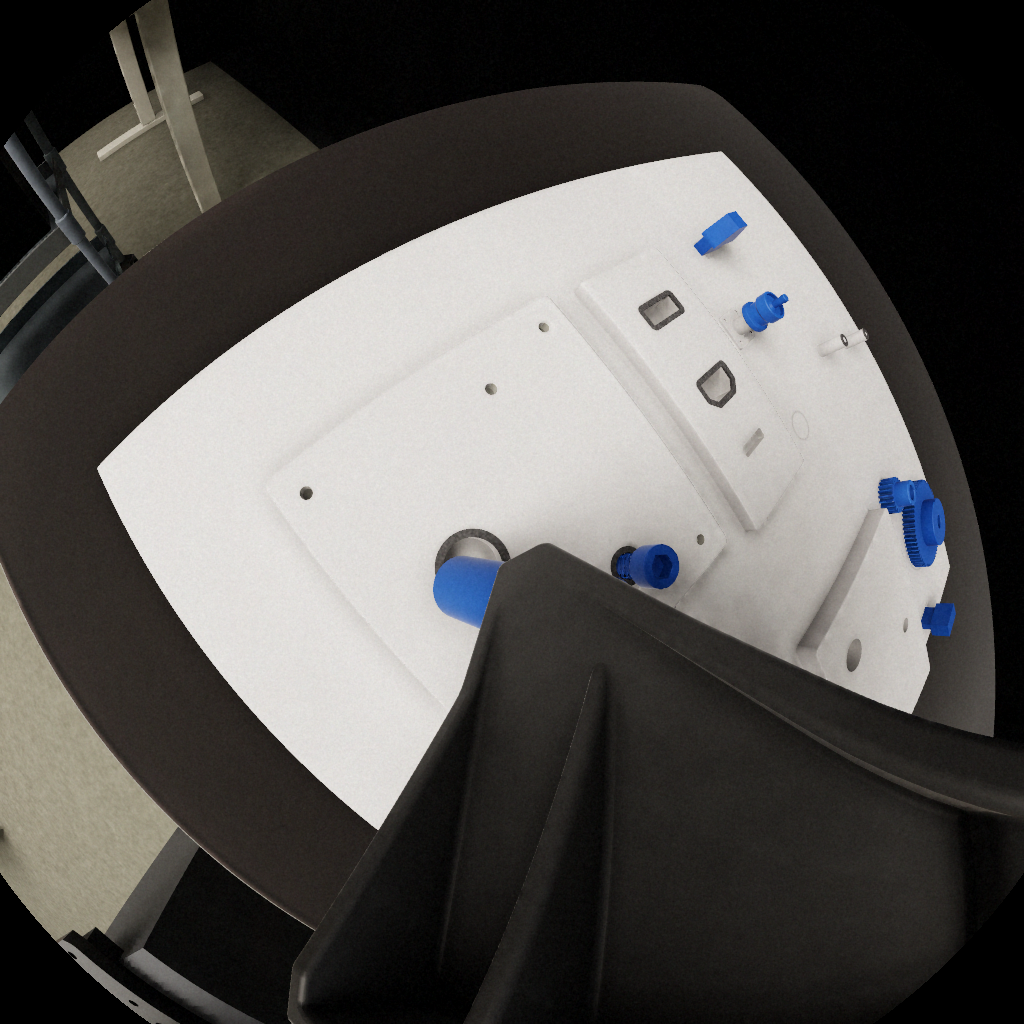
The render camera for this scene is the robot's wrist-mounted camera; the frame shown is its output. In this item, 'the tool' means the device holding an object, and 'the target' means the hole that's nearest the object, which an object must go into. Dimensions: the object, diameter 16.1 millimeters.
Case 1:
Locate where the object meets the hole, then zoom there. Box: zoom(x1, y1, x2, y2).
zoom(370, 520, 540, 690)
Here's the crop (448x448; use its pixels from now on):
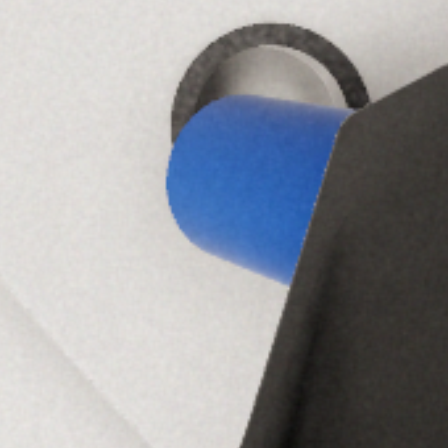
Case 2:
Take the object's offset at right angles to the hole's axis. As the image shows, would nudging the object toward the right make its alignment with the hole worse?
No
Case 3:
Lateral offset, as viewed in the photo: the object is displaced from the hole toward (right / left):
Left
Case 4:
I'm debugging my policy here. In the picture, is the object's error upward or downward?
Downward
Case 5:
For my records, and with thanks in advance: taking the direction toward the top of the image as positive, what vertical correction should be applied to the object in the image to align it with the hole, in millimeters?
+5 mm
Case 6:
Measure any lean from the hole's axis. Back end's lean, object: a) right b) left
a
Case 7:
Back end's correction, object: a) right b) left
b
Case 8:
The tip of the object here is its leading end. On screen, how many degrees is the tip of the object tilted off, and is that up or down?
4°, up
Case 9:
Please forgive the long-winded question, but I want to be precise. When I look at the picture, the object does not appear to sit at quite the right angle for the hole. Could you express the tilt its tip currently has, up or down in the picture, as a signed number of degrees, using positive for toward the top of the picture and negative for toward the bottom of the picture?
+4°
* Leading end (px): [239, 176]
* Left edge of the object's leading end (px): [163, 181]
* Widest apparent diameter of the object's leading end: 166 px
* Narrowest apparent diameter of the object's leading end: 144 px
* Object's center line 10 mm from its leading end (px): [293, 191]
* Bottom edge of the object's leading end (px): [236, 258]
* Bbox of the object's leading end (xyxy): [164, 94, 309, 258]
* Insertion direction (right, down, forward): [-0.27, 0.10, 0.96]
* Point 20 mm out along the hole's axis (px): [315, 130]
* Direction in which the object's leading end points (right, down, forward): [-0.58, 0.01, 0.81]
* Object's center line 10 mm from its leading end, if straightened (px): [257, 184]
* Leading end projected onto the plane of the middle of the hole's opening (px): [224, 170]
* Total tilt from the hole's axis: 21 degrees
